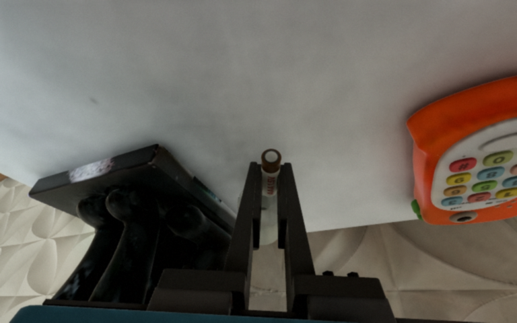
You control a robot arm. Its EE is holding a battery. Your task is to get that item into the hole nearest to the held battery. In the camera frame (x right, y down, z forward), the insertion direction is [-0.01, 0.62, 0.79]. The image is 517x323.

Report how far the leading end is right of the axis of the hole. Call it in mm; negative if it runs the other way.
3.9
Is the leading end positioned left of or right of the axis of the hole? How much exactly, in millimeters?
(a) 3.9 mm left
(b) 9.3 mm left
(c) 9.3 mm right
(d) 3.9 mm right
d
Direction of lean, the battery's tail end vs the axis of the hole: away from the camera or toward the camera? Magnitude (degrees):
toward, 9 deg
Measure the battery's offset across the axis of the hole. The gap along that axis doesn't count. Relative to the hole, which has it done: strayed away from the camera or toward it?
away
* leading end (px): [269, 189]
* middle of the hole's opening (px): [262, 202]
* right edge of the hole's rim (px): [270, 203]
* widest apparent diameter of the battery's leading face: 15 px
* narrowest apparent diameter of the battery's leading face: 14 px
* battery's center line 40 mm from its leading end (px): [271, 159]
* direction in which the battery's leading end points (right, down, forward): [0.02, 0.49, 0.87]
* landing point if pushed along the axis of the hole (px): [268, 198]
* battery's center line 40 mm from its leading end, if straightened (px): [272, 150]
